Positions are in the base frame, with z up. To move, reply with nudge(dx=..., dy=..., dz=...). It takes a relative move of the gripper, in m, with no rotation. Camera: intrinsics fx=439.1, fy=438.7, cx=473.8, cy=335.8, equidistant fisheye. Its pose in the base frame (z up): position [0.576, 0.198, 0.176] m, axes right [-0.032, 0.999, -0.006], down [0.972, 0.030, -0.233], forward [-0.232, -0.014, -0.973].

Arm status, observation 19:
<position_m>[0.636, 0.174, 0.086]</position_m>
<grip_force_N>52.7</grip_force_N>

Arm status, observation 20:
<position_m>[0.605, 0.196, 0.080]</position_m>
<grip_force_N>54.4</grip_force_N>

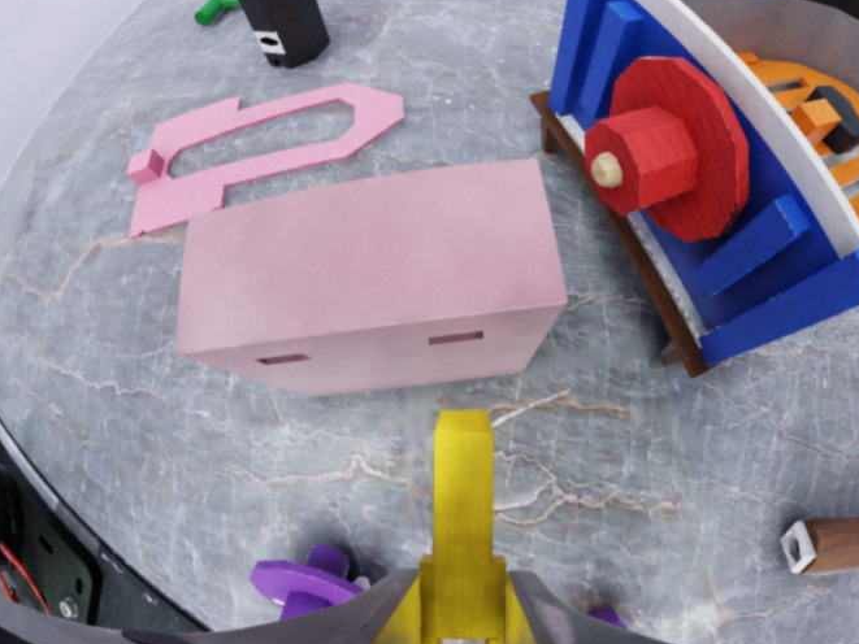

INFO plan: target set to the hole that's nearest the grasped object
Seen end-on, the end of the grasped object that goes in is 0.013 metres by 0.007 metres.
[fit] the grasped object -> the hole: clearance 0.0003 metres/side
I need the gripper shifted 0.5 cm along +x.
nudge(dx=0.005, dy=0.000, dz=0.000)
